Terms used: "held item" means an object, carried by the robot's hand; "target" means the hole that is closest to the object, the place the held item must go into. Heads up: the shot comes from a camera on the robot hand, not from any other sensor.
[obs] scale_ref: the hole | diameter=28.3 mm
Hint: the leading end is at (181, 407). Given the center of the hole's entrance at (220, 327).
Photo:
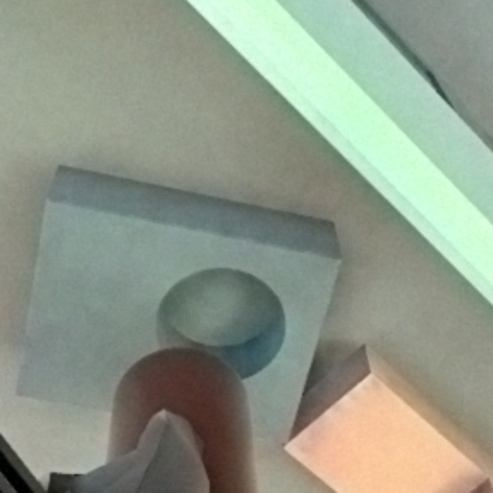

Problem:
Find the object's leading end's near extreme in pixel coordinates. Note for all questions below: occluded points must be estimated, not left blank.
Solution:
(182, 345)

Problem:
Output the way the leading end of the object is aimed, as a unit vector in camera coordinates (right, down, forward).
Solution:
[-0.07, -0.40, 0.92]

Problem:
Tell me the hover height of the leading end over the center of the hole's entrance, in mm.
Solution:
26.4

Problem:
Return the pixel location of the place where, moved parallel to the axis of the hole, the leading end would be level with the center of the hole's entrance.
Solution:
(184, 342)

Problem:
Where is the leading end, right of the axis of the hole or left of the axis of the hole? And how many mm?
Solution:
7.7 mm left

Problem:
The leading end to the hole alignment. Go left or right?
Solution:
Right

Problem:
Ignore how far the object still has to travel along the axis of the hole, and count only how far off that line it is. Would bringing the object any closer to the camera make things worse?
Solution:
No

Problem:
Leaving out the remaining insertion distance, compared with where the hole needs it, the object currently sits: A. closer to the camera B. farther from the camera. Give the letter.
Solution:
B

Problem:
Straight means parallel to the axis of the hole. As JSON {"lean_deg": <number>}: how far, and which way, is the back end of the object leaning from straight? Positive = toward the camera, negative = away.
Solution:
{"lean_deg": 4}
